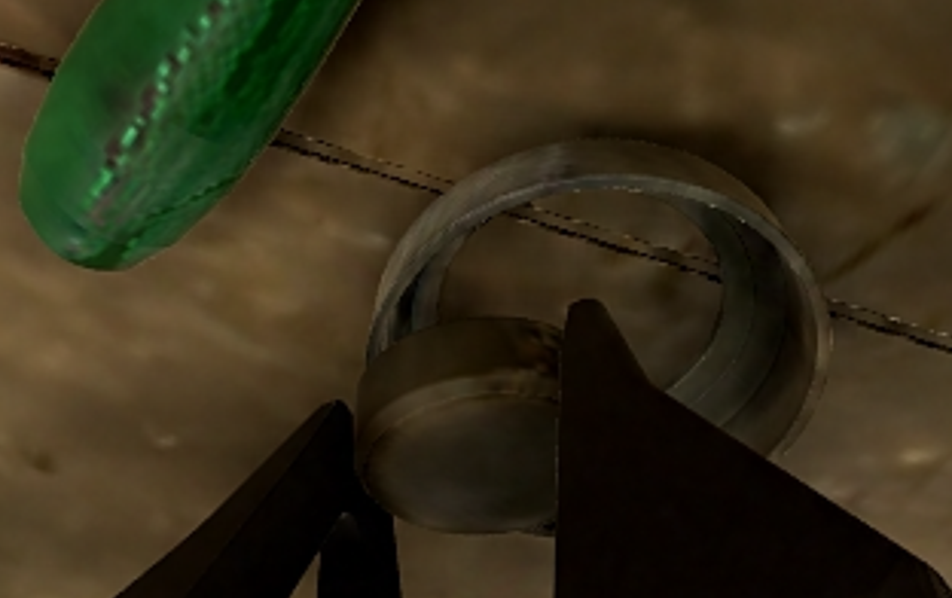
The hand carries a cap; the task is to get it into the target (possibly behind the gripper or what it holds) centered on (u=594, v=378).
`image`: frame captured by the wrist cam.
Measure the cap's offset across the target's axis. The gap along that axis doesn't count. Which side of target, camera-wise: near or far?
Near.
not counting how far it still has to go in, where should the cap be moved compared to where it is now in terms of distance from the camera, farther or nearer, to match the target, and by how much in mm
farther, 9.7 mm
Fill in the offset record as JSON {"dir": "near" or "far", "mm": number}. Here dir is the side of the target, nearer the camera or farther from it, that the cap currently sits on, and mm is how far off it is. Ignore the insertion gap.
{"dir": "near", "mm": 9.7}
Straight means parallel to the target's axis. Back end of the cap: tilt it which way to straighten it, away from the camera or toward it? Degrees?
Toward the camera, 13°
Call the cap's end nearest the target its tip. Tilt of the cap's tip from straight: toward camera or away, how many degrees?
Toward, 13°
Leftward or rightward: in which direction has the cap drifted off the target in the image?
Leftward
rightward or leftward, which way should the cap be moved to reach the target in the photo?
rightward
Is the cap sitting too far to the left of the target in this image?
Yes
